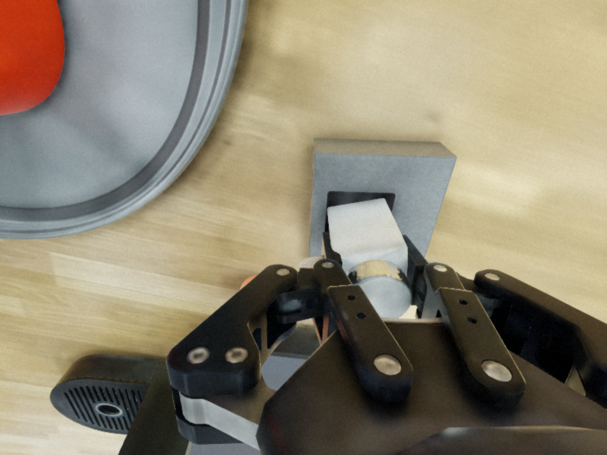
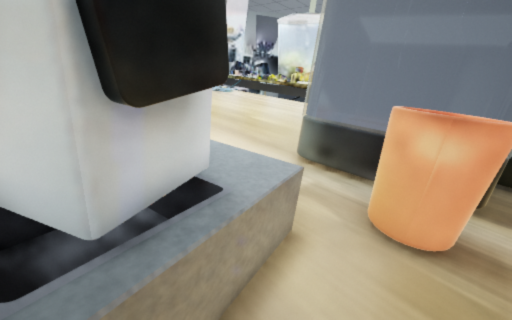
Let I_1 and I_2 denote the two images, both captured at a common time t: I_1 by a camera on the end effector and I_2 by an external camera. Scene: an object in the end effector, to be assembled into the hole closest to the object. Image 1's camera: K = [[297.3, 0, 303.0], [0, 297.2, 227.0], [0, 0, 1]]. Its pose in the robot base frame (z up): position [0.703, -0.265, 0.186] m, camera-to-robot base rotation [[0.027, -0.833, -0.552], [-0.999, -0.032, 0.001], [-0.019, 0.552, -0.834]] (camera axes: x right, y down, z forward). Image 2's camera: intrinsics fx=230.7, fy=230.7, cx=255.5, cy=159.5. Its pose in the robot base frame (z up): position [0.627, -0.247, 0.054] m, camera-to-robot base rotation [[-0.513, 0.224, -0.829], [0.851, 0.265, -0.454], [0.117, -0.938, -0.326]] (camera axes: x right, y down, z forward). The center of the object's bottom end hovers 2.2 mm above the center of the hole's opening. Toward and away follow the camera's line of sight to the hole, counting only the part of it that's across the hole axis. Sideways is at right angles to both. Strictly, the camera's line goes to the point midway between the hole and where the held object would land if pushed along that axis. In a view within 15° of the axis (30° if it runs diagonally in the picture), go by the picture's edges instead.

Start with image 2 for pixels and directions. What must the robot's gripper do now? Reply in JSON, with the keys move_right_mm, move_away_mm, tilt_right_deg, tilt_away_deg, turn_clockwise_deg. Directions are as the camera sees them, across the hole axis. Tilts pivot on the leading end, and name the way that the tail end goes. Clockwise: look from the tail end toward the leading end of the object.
{"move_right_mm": -1.9, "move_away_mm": -1.4, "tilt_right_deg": 1, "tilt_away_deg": 1, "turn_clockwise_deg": 13}

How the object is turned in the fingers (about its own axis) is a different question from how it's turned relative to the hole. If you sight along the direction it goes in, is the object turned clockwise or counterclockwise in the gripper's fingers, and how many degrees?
Counterclockwise, 12 degrees

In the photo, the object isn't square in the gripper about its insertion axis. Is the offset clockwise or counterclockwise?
Counterclockwise
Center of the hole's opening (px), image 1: (357, 221)
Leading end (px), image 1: (358, 225)
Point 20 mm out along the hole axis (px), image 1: (362, 239)
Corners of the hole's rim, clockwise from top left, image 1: (327, 191), (396, 193), (383, 247), (323, 245)
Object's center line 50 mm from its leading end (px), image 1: (372, 280)
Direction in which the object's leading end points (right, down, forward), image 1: [0.02, -0.54, 0.84]
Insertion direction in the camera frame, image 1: [0.02, -0.55, 0.83]
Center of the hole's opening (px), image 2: (98, 189)
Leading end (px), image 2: (106, 177)
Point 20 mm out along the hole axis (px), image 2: (87, 97)
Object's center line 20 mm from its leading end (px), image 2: (95, 86)
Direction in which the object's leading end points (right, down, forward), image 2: [-0.11, 0.93, 0.34]
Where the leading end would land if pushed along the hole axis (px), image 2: (107, 185)
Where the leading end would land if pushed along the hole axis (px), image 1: (357, 224)

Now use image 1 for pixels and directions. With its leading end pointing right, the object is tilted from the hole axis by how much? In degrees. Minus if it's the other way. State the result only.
0
